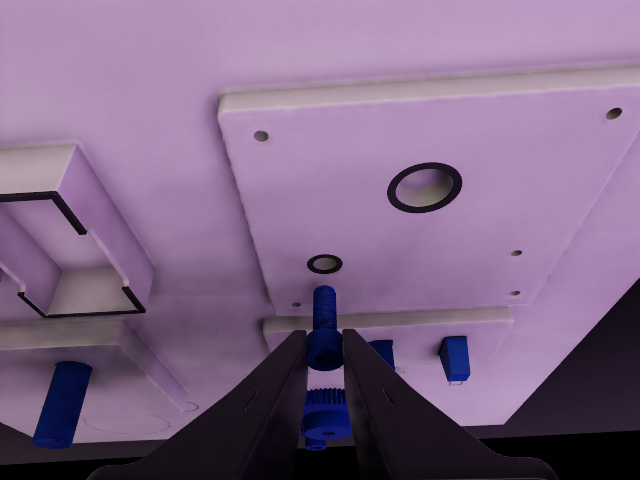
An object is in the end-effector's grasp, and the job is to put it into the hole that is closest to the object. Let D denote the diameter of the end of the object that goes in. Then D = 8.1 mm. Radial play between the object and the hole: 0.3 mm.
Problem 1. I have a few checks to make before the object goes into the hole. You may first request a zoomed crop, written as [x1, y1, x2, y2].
[220, 250, 400, 430]
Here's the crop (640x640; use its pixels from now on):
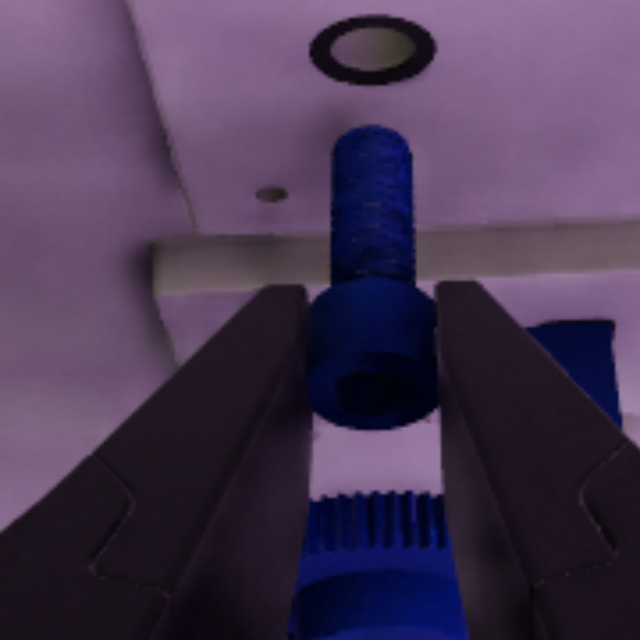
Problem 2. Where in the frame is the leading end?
[372, 152]
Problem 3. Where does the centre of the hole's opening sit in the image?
[372, 51]
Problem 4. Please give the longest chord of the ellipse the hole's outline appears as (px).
86 px
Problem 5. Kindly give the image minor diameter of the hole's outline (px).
47 px
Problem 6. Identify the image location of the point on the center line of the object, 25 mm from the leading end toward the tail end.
[373, 361]
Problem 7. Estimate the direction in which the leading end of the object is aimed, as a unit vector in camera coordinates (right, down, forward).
[0.00, -0.66, 0.75]
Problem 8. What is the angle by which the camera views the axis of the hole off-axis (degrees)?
56 degrees
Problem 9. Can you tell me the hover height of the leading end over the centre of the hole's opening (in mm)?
9.9 mm
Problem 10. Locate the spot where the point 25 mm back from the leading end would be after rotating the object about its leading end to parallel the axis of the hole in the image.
[381, 388]
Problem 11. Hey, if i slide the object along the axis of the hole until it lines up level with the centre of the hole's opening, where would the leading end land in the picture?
[369, 70]
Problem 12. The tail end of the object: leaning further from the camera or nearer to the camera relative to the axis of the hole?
nearer
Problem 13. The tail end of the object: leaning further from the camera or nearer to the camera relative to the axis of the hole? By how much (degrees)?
nearer, 12 degrees
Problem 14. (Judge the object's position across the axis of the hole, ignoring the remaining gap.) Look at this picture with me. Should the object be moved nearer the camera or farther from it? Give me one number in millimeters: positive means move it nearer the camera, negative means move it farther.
+3.5 mm
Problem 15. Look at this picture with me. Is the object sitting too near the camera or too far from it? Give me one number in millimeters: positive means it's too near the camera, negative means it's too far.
-3.5 mm
